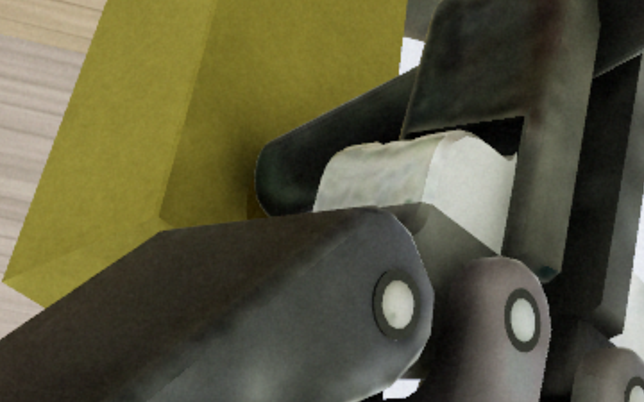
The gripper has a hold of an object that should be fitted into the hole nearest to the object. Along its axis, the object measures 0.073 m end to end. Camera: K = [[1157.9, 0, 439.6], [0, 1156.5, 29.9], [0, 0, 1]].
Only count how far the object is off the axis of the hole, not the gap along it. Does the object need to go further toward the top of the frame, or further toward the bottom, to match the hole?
Further toward the bottom
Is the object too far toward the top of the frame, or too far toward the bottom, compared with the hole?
Too far toward the top
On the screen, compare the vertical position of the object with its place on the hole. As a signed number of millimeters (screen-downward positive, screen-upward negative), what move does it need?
+4.0 mm
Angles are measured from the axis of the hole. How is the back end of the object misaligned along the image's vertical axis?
Tilted up
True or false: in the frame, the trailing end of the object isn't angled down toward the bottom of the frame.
True
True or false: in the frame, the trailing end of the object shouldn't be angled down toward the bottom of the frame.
False
